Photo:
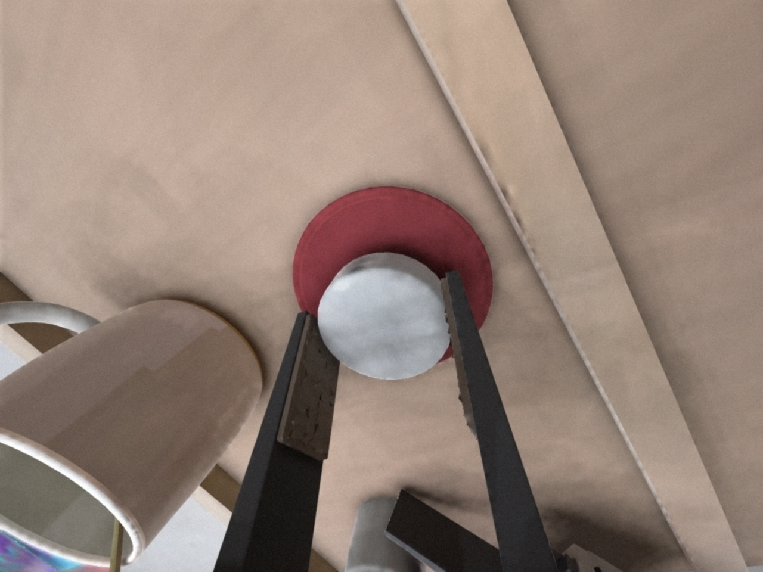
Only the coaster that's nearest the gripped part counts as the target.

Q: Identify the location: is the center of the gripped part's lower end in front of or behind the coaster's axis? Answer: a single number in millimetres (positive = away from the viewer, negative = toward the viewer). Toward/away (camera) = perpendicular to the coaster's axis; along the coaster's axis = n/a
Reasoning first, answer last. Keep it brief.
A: Leading end at (387, 308), coaster at (387, 291)
Gap along the axis ≈ 11.3 mm
Pushed straight on, it lands at (391, 295)
Its miss has a component of 2.5 px away from the viewer
Scale that way ≈ 1.99 px/mm
Offset = 2.5 / 1.99 = 1.3 mm
So: 1.3
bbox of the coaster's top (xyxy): [292, 186, 493, 370]
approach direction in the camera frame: [0.16, -0.42, 0.89]
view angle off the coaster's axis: 27°
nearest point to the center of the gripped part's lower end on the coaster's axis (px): (383, 304)
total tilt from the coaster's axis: 3°
